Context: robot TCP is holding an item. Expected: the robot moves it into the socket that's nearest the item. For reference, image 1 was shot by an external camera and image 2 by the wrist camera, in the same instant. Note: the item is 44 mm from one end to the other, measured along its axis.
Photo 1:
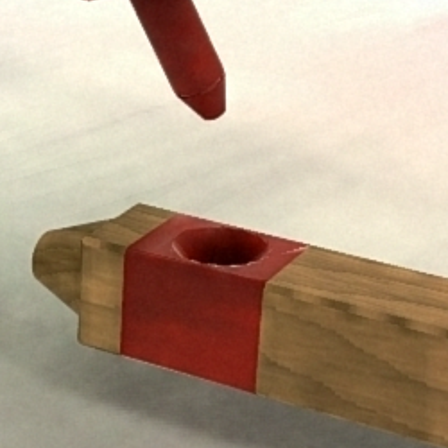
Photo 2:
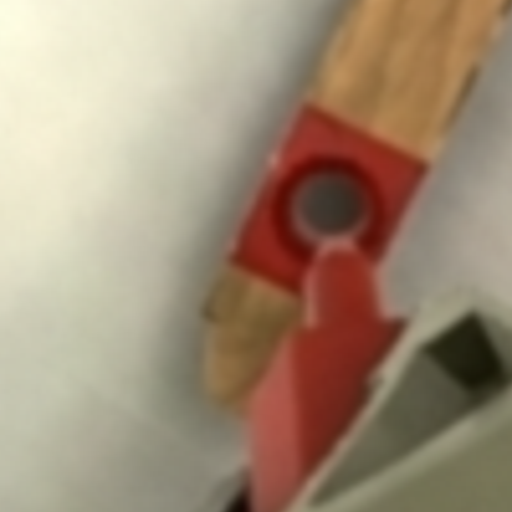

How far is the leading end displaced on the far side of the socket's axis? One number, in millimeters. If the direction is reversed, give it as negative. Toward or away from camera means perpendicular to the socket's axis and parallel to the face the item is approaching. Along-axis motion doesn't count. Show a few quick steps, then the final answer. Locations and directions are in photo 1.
Leading end at (215, 115), socket at (220, 246)
Gap along the axis ≈ 18.8 mm
Pushed straight in, it lands at (206, 251)
Its miss has a component of 6.0 px closer to the camera
Scale that way ≈ 3.0 px/mm
Offset = 6.0 / 3.0 = 2.0 mm
Answer: -2.0
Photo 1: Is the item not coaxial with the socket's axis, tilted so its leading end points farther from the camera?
Yes
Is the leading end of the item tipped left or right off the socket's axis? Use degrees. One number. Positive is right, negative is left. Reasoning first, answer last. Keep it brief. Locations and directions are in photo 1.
Leading end at (215, 115)
10 mm back along its center line: (183, 48)
If it were straight, that would be at (220, 39)
The difference has a component of 35.8 px left
At about 8.04 px/mm, that's 35.8 / 8.04 = 4.5 mm
Its back end leans asin(4.5 / 10) = 27° that way, so its leading end points right
Answer: 27
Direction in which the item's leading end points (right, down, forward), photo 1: [0.40, 0.82, 0.42]
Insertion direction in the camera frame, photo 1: [-0.06, 0.93, 0.36]
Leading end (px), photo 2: (338, 250)
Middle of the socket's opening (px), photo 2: (327, 212)
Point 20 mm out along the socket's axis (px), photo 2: (317, 234)
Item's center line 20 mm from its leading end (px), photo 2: (354, 379)
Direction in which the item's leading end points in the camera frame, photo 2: [-0.11, -0.56, 0.82]
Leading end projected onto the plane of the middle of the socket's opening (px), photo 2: (345, 228)
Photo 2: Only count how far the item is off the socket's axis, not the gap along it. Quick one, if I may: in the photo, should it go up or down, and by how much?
Up, 1.8 mm
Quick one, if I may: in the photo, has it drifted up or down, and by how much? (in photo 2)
Down, 1.8 mm
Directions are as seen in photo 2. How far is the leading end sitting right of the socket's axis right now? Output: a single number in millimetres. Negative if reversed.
1.9
